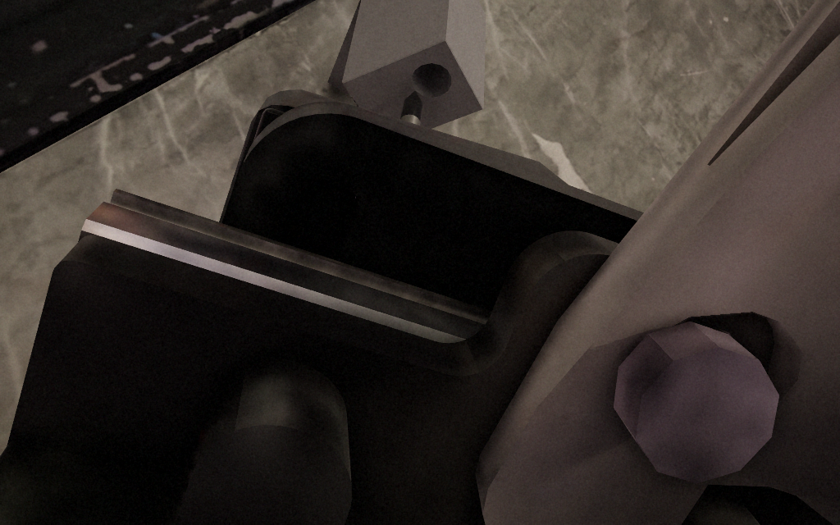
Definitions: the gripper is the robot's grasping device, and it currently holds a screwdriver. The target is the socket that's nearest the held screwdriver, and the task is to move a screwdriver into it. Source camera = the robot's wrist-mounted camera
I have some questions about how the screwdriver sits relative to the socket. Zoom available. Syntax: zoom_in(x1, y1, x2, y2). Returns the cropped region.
zoom_in(360, 0, 490, 130)
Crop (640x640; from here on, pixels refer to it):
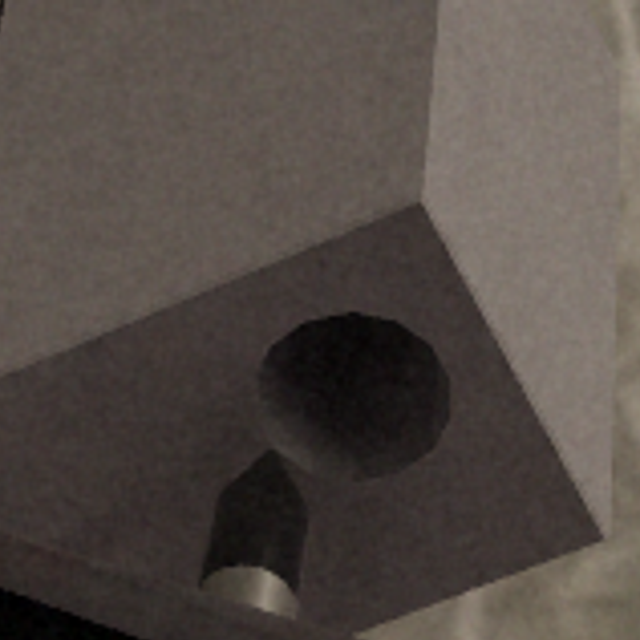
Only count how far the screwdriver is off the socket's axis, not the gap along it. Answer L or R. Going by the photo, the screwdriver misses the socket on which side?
L
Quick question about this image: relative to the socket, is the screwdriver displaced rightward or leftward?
It's displaced leftward.
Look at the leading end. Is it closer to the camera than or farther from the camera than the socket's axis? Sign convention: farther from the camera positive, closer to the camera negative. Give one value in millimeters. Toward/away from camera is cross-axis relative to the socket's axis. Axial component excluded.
2.5
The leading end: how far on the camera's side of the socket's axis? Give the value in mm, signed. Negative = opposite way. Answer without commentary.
-2.5
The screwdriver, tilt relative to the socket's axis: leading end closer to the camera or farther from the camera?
Closer
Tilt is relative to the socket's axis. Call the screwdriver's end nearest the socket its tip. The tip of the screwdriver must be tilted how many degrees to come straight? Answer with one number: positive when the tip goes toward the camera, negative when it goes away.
-4°
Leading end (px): (271, 455)
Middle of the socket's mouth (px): (352, 398)
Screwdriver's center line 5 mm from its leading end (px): (263, 507)
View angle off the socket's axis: 33°
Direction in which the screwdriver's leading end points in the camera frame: [0.10, -0.75, 0.65]
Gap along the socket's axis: 3.3 mm
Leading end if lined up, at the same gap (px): (349, 428)
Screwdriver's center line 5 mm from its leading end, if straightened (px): (265, 503)
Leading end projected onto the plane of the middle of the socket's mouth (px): (275, 425)
